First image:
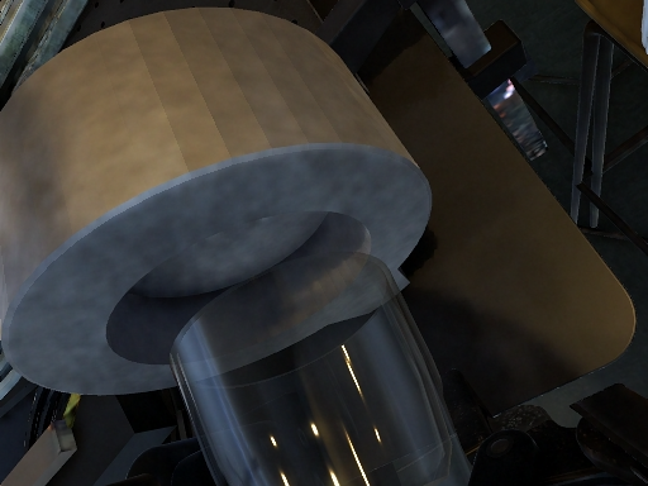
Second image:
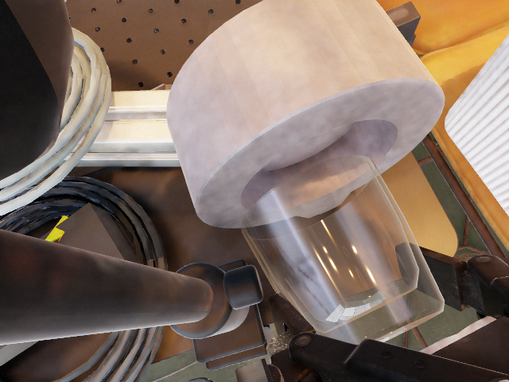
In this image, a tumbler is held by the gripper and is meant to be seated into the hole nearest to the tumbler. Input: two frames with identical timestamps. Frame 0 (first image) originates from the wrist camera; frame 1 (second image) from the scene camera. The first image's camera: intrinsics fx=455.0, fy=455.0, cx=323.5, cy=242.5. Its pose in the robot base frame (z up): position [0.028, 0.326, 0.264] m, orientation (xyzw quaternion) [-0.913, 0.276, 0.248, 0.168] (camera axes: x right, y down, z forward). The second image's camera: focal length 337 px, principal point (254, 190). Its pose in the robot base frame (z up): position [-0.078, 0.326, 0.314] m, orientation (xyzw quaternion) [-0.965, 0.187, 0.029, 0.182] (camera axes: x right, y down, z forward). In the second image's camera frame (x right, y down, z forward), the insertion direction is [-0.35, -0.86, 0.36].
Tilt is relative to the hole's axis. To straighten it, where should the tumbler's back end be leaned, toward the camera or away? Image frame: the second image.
It should be leaned away from the camera.

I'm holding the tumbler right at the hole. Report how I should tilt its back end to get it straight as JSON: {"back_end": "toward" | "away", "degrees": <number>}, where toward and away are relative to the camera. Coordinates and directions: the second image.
{"back_end": "away", "degrees": 5}

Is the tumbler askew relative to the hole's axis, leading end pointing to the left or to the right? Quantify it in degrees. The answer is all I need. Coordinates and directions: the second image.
Left, 4°

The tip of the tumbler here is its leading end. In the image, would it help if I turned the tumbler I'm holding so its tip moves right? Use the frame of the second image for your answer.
Yes

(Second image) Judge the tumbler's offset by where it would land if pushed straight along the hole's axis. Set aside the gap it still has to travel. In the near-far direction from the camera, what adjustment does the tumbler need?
Move it nearer the camera.
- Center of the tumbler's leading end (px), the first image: (289, 328)
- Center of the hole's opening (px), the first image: (251, 298)
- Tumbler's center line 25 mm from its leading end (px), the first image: (319, 397)
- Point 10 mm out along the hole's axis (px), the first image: (264, 328)
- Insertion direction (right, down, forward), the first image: [-0.42, -0.79, 0.44]
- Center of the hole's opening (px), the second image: (318, 173)
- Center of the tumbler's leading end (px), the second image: (308, 203)
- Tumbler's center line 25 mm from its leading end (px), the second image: (331, 244)
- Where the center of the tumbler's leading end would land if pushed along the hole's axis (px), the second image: (304, 194)
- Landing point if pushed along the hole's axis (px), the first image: (282, 314)

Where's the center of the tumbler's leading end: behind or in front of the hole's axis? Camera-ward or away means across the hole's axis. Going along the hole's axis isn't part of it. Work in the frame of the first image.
Behind

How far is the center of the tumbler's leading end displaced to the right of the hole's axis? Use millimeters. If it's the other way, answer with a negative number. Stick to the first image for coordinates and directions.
6.8

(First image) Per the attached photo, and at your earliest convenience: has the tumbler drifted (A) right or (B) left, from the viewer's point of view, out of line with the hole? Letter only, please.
A

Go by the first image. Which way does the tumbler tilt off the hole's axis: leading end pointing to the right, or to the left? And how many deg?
Right, 1°

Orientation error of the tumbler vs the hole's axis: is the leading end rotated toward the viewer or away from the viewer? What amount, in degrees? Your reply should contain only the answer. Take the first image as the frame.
Away, 7°

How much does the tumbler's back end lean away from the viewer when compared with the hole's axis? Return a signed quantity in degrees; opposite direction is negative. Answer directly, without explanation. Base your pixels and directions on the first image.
-7
